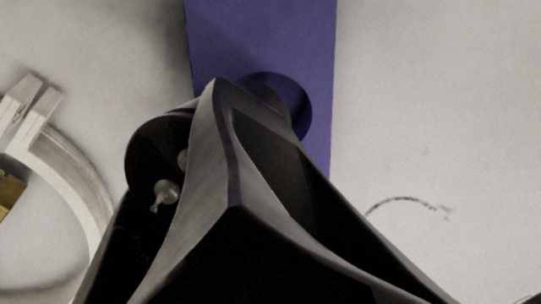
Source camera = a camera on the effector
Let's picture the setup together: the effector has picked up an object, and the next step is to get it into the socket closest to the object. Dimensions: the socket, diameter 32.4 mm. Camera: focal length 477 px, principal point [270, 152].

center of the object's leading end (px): [249, 123]
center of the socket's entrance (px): [264, 116]
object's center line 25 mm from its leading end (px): [219, 146]
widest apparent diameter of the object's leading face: 89 px
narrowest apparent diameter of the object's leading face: 81 px
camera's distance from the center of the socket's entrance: 16.3 cm
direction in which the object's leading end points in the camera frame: [0.29, -0.30, 0.91]
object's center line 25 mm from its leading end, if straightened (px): [248, 166]
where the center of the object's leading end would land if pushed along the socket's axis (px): [249, 108]
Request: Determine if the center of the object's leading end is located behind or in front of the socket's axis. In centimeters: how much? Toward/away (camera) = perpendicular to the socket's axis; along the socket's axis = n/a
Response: 0.3 cm in front
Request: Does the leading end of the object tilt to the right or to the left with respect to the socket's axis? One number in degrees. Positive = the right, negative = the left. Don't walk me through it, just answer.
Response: 18.4
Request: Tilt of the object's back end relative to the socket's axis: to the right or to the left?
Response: left
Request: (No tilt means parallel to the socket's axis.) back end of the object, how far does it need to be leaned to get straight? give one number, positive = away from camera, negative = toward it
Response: +13.2°
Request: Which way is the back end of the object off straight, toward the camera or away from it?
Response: Toward the camera, by 13.2°.
